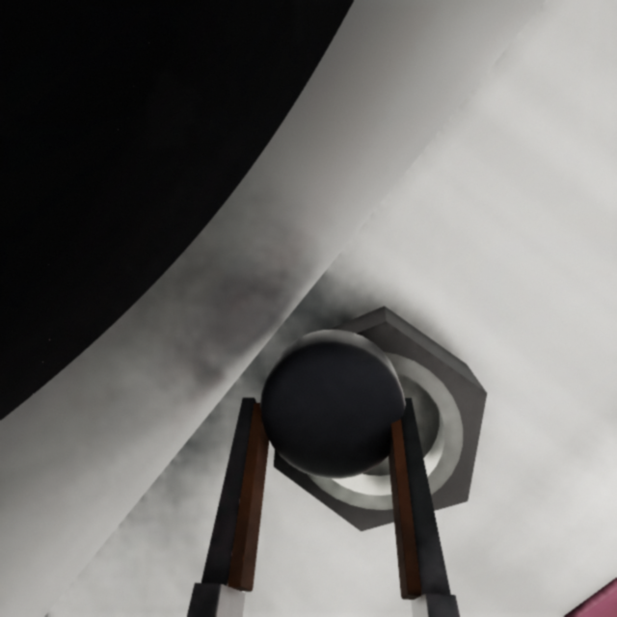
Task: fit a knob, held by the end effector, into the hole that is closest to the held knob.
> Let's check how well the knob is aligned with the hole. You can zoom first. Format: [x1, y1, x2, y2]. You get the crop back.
[110, 230, 450, 570]
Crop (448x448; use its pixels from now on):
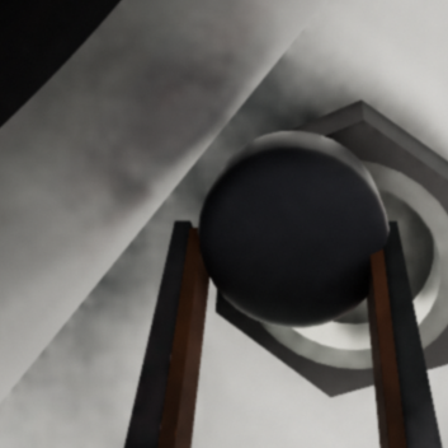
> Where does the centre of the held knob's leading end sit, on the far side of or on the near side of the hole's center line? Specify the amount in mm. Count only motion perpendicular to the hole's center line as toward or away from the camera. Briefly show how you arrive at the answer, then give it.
Leading end at (293, 211), hole at (346, 267)
Gap along the axis ≈ 7.2 mm
Pushed straight in, it lands at (296, 201)
Its miss has a component of 57.3 px to the near side
Scale that way ≈ 3.41 px/mm
Offset = 57.3 / 3.41 = 16.8 mm
So: Near side, 16.8 mm
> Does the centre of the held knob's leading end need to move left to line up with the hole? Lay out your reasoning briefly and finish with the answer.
Leading end at (293, 211), hole at (346, 267)
Gap along the axis ≈ 7.2 mm
Pushed straight in, it lands at (296, 201)
Its miss has a component of 57.8 px left
Scale that way ≈ 3.69 px/mm
Offset = 57.8 / 3.69 = 15.7 mm
So: No
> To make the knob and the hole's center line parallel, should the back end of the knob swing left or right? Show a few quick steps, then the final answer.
Leading end at (293, 211)
20 mm back along its center line: (291, 248)
If it were straight, that would be at (283, 246)
The difference has a component of 7.8 px right
At about 4.55 px/mm, that's 7.8 / 4.55 = 1.7 mm
Its back end leans asin(1.7 / 20) = 5° that way, so its leading end points left
So: Left
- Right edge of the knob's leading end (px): (379, 222)
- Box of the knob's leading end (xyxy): [210, 129, 379, 289]
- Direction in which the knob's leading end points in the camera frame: [0.09, -0.19, 0.98]
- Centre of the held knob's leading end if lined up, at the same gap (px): (345, 281)
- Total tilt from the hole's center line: 5°
